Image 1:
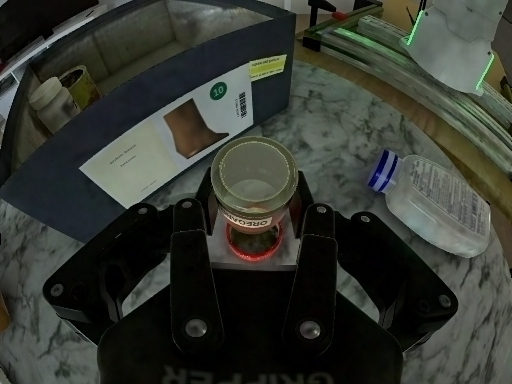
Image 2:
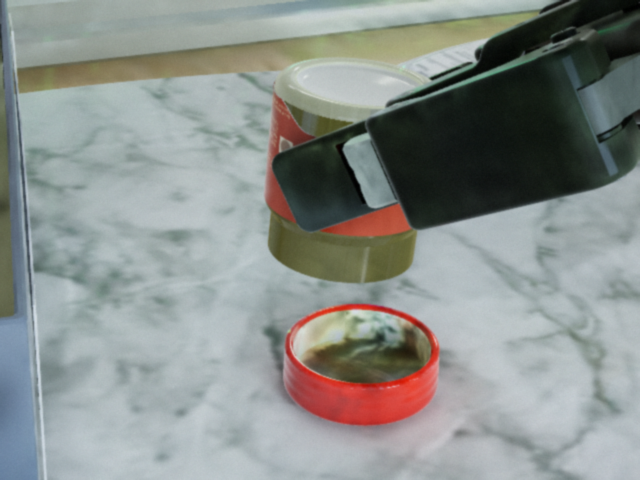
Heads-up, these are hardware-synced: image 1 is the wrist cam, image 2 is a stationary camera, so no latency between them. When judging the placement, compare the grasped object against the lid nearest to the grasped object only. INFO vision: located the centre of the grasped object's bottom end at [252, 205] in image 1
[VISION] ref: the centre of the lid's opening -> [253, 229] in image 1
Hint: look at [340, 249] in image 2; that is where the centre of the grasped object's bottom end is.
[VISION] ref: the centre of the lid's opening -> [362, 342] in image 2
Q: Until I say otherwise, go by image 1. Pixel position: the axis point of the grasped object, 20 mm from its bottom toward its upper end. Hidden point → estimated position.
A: [253, 193]

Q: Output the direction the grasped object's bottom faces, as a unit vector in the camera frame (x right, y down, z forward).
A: [-0.04, 0.42, 0.91]

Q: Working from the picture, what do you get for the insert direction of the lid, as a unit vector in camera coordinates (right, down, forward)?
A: [0.04, 0.47, 0.88]

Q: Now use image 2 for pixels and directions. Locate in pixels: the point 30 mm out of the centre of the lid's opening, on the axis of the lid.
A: [366, 249]

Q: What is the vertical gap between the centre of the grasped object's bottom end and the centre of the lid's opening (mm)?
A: 28

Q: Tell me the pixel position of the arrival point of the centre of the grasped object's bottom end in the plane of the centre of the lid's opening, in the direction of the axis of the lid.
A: [337, 335]

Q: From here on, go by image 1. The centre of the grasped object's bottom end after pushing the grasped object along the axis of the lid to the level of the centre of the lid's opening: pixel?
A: [254, 220]

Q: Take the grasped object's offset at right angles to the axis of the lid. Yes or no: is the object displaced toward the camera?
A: No

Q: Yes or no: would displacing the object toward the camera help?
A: Yes

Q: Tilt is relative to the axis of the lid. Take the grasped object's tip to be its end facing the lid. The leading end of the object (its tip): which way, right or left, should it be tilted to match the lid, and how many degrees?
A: Right, 4°

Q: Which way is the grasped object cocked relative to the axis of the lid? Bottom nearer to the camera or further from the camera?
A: further

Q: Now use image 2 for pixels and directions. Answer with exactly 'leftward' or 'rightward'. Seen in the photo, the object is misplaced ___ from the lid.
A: leftward

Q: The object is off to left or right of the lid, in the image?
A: Left
